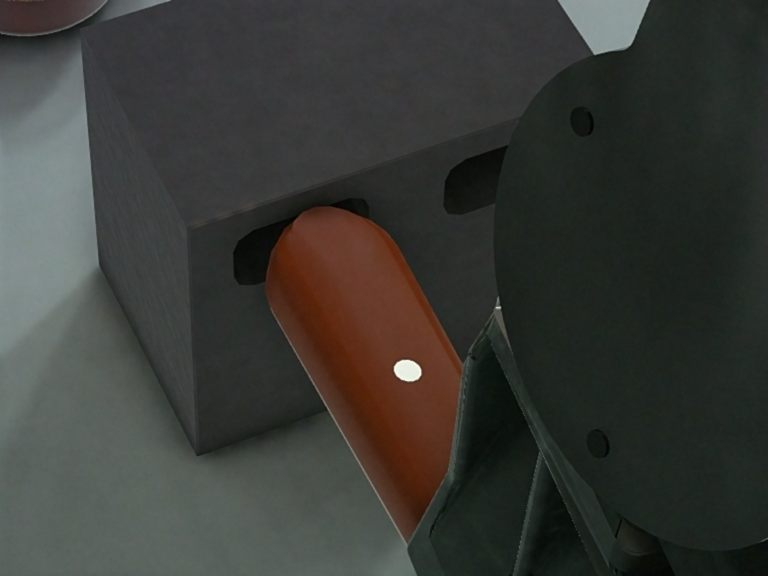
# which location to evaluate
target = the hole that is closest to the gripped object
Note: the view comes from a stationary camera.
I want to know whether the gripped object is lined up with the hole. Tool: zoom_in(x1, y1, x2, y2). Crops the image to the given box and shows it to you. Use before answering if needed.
zoom_in(90, 126, 540, 576)
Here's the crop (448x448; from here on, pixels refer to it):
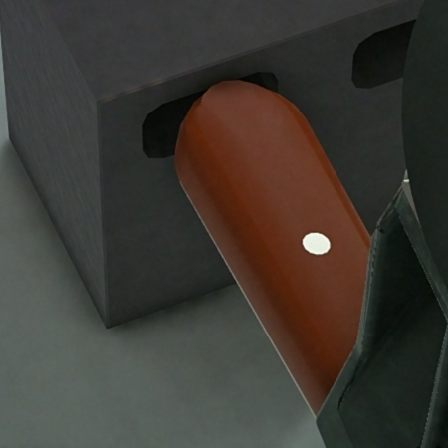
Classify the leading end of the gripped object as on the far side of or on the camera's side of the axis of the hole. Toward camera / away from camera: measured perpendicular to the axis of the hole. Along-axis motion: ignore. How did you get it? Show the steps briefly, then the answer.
Leading end at (218, 106), hole at (210, 115)
Gap along the axis ≈ 1.1 mm
Pushed straight in, it lands at (215, 102)
Its miss has a component of 8.7 px towards the camera
Scale that way ≈ 2.96 px/mm
Offset = 8.7 / 2.96 = 2.9 mm
Answer: camera's side
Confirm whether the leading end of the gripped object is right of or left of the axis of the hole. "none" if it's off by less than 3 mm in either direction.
none
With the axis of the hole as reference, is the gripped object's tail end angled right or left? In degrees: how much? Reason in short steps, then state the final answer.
Leading end at (218, 106)
50 mm back along its center line: (325, 297)
If it were straight, that would be at (326, 295)
The difference has a component of 1.7 px left
At about 5.35 px/mm, that's 1.7 / 5.35 = 0.3 mm
Its tail end leans asin(0.3 / 50) = 0° that way
Answer: 0 deg
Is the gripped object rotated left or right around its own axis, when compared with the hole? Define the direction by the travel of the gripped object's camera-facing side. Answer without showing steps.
right
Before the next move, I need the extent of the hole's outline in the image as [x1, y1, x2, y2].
[142, 71, 277, 158]
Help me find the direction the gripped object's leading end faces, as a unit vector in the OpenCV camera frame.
[-0.41, -0.73, 0.55]
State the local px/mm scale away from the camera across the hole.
2.9
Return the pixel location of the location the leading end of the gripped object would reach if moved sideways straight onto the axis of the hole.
(212, 119)
